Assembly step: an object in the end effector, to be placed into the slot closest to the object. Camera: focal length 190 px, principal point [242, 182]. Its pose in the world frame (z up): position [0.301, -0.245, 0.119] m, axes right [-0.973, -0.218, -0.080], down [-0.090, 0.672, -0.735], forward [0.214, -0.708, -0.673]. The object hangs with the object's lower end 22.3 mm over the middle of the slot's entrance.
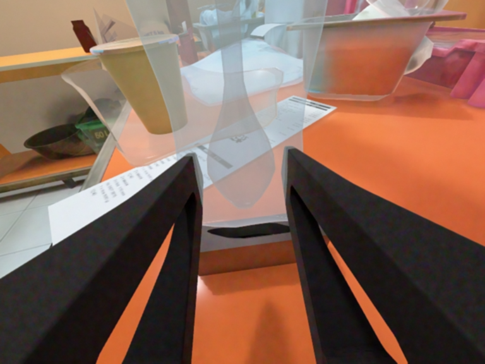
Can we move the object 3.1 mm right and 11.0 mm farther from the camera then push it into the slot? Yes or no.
No. Swing the object's top 12° closer to the camera, pivoting on its lower end. Then make that move, and guide it straight in.
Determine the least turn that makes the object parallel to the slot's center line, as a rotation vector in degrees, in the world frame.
[-12, -2, 0]
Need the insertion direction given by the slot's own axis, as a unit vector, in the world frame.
[0.00, 0.00, -1.00]
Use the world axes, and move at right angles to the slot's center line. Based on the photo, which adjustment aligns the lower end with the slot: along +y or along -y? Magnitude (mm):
-y, 11.4 mm
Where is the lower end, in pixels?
[245, 223]
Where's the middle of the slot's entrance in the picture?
[252, 229]
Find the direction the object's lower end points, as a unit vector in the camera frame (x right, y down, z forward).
[0.07, 0.86, 0.50]
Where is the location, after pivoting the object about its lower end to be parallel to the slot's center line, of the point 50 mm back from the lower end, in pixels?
[232, 107]
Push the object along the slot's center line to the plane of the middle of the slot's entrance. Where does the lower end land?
[248, 248]
